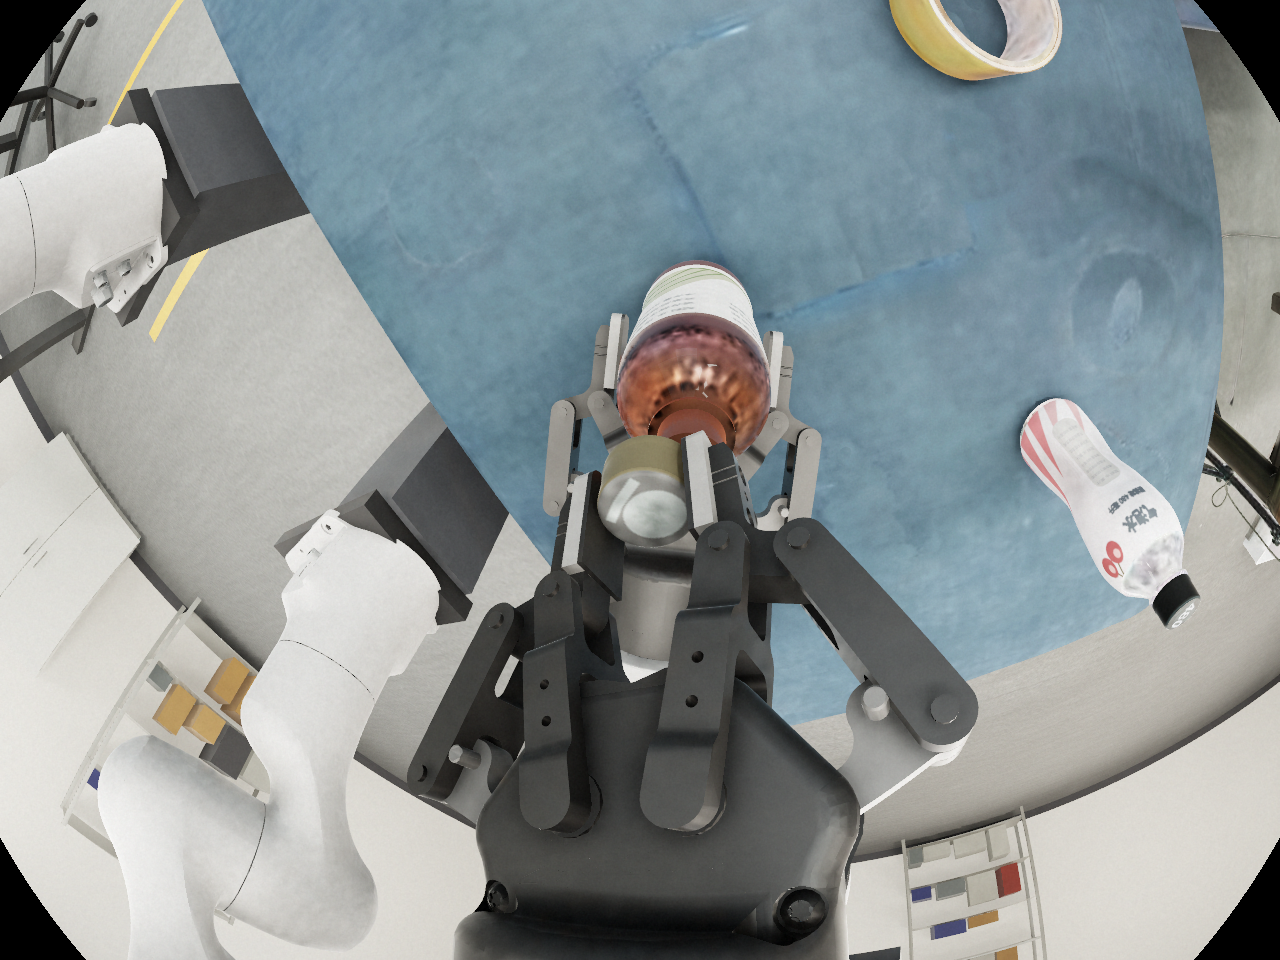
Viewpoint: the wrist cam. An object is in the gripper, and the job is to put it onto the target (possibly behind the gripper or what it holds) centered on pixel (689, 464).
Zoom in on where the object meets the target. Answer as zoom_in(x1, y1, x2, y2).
zoom_in(520, 350, 770, 600)
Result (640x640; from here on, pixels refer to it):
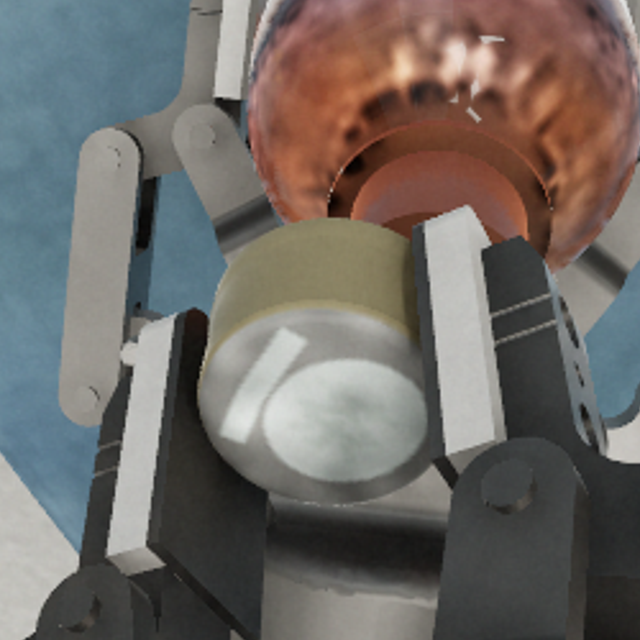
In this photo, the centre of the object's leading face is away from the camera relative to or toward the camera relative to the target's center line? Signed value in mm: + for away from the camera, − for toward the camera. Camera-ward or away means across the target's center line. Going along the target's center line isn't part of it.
-1.4
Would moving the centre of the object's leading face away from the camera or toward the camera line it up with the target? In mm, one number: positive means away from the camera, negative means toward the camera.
1.4
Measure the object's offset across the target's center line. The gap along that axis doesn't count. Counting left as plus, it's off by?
11.9 mm
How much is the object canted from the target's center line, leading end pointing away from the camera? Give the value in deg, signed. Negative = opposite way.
0.5
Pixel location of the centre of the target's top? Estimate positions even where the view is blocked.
[435, 294]
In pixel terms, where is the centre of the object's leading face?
[337, 324]
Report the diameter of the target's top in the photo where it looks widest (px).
191 px
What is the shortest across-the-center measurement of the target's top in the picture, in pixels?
158 px
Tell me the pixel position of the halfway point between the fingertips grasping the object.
[336, 350]
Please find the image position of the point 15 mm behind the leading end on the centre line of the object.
[326, 400]
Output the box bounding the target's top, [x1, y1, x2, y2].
[339, 211, 530, 369]
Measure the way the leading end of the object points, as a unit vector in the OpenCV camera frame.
[0.10, -0.58, 0.81]
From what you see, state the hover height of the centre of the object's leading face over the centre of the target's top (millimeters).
11.1 mm
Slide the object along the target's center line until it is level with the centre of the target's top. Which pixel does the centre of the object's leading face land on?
[345, 274]
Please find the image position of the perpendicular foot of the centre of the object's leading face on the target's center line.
[431, 344]
